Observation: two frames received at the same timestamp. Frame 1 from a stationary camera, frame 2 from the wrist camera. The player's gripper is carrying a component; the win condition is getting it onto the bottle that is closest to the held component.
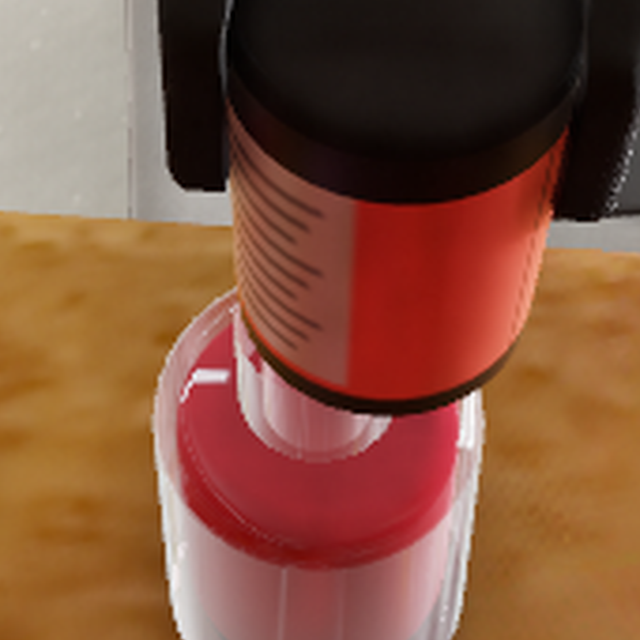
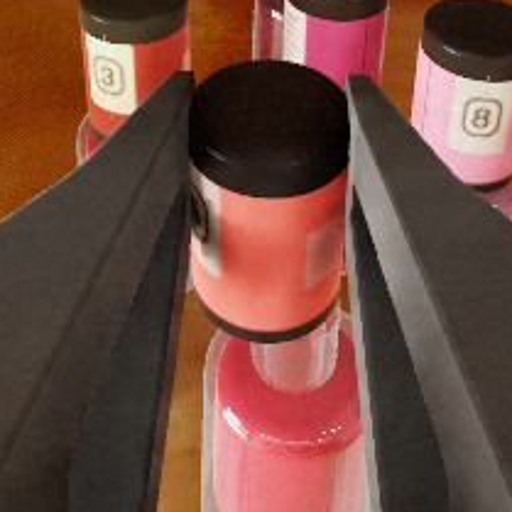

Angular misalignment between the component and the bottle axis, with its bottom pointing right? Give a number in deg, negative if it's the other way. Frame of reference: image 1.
0
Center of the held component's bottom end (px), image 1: (382, 286)
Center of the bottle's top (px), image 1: (318, 319)
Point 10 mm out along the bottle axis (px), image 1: (319, 248)
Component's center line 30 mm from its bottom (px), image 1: (404, 19)
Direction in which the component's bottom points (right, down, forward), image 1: [0.02, 0.60, 0.80]
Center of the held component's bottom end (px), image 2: (265, 277)
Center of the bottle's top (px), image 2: (296, 302)
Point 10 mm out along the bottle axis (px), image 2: (298, 253)
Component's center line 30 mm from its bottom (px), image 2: (269, 116)
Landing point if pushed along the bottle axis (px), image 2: (264, 302)
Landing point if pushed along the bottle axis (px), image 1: (380, 321)
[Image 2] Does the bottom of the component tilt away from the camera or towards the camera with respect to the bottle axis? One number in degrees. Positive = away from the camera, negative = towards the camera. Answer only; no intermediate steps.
1
